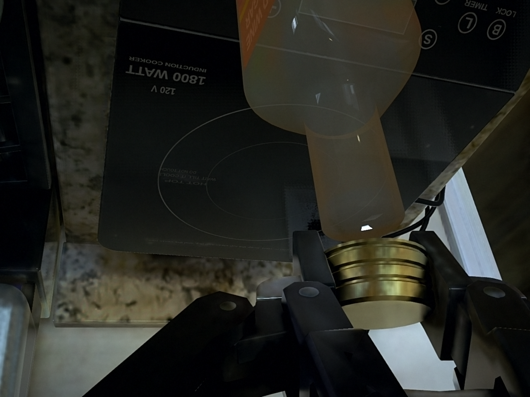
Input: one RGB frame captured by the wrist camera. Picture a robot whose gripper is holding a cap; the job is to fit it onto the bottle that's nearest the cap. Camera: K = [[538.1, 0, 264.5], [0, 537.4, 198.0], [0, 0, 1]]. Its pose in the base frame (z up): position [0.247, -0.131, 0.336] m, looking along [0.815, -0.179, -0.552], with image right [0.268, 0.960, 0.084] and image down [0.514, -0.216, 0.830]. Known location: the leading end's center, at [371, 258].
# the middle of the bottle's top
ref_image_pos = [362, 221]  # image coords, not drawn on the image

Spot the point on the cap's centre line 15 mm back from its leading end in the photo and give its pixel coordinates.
[376, 310]
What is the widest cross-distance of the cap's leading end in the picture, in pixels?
111 px
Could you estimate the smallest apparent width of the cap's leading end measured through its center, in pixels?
39 px
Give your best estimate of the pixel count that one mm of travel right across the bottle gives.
3.4
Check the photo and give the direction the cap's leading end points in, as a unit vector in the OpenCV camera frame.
[-0.01, -0.88, 0.47]
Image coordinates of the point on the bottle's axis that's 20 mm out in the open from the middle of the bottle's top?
[376, 283]
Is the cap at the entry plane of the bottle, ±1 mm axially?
No
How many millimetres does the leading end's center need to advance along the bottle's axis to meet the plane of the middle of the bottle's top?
12 mm
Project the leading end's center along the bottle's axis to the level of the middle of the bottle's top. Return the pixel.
[363, 222]
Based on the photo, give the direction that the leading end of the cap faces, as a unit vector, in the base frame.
[-0.08, 0.10, -0.99]
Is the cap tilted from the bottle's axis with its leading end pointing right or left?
Right
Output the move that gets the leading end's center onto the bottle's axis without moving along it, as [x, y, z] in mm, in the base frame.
[-0.4, -0.1, 0.0]
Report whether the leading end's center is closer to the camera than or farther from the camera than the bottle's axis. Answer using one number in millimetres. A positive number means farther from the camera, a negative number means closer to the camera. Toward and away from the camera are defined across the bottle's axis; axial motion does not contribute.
0
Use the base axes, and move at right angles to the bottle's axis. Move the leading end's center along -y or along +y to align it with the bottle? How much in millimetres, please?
0 mm
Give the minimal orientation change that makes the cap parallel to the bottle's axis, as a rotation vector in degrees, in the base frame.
[-6, -4, 0]
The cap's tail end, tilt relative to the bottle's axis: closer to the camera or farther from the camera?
Farther
